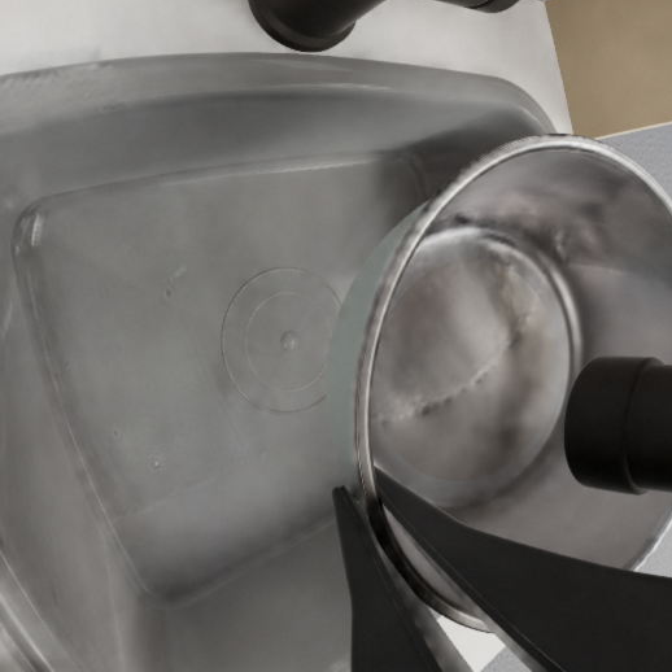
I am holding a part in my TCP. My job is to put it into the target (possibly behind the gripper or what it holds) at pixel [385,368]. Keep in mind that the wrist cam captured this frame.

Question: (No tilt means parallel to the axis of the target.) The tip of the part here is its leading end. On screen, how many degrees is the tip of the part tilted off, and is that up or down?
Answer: 3.9°, up
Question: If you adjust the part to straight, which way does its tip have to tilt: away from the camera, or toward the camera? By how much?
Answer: Toward the camera, 10.3 degrees
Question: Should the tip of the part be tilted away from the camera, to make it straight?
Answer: No
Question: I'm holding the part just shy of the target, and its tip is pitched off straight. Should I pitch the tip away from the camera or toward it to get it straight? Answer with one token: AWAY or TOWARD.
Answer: TOWARD
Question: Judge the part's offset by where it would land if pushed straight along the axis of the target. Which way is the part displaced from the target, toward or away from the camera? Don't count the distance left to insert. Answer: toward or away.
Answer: away
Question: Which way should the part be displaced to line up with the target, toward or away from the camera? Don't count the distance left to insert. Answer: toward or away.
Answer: toward
